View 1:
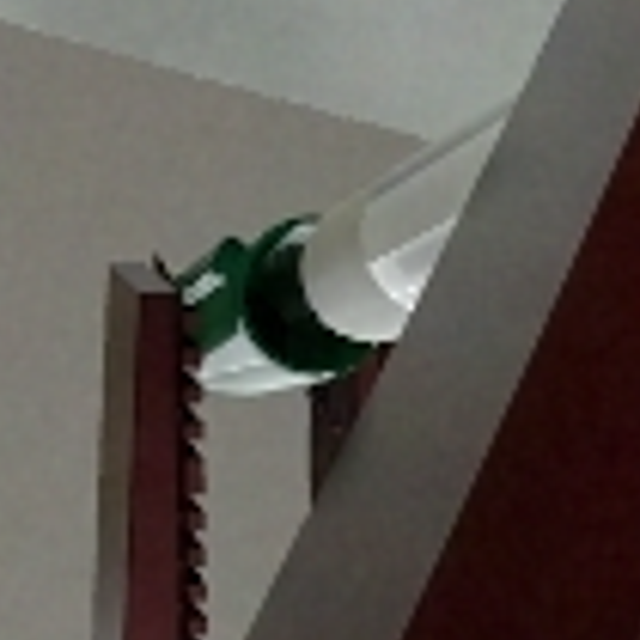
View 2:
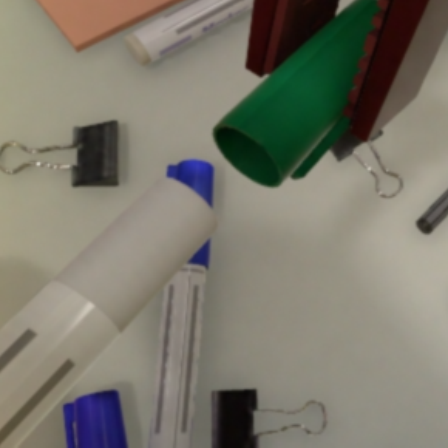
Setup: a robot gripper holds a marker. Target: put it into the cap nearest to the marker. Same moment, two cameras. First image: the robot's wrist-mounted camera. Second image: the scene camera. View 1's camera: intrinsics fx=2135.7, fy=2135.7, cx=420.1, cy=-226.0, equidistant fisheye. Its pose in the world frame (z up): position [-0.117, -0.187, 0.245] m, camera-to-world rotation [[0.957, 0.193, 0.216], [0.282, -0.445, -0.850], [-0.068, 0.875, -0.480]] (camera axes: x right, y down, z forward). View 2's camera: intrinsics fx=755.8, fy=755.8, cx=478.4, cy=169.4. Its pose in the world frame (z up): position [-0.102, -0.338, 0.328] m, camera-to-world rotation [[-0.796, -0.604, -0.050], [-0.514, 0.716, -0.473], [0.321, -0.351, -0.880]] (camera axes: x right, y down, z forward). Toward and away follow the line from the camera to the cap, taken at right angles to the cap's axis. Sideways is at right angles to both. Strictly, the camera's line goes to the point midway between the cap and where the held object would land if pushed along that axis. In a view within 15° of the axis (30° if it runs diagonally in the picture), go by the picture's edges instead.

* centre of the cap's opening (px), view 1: (316, 295)
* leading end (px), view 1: (370, 271)
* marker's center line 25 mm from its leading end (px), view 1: (446, 233)
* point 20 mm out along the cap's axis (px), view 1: (368, 266)
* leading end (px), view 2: (189, 202)
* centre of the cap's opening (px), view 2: (247, 156)
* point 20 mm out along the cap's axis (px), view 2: (170, 235)
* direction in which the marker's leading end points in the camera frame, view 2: [0.47, -0.67, 0.57]
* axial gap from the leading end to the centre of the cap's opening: 13 mm
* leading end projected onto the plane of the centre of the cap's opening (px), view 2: (238, 152)
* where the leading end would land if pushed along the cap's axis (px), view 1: (336, 290)

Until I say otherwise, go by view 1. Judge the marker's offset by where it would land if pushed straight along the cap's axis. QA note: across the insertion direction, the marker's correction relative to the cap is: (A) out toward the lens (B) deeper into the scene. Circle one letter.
A

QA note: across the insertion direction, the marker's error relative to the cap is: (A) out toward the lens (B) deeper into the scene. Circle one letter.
B

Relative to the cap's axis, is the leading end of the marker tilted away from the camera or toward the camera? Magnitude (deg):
away, 1 degree

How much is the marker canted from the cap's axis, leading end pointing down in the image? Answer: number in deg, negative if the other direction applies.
-1

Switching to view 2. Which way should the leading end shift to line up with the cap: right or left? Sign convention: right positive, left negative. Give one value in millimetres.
2
